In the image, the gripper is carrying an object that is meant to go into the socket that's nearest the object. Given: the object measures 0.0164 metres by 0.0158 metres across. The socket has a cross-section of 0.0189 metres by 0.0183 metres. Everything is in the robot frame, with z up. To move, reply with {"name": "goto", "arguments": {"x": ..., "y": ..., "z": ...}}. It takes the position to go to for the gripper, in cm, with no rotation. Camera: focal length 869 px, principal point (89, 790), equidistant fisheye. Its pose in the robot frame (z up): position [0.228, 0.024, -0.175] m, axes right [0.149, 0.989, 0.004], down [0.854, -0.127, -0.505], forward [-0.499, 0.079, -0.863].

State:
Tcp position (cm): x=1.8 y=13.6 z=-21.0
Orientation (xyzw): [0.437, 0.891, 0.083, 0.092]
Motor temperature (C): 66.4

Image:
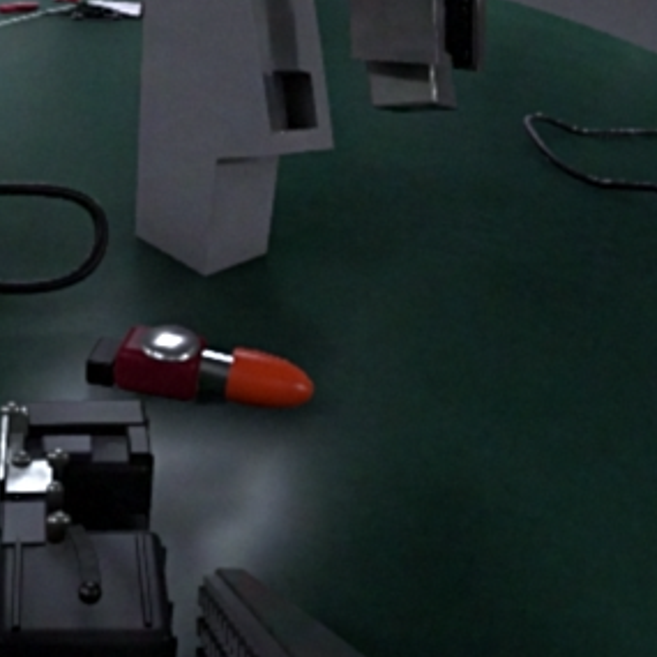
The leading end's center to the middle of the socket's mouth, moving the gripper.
{"name": "goto", "arguments": {"x": -0.6, "y": 12.4, "z": -22.4}}
